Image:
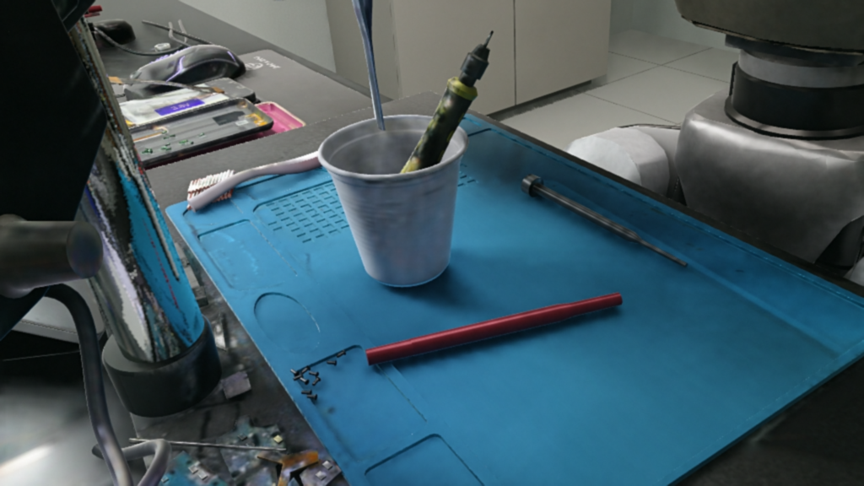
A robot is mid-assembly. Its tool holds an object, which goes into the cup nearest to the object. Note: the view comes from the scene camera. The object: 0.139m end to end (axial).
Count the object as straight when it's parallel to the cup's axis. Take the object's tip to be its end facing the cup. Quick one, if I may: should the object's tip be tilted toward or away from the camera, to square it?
Away
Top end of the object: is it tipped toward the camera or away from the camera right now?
away
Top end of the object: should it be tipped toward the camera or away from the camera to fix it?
toward
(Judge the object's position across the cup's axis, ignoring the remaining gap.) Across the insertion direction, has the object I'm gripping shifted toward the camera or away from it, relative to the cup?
It has shifted toward the camera.
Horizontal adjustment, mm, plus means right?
5 mm
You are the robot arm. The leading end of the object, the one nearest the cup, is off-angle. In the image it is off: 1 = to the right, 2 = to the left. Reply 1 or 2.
1
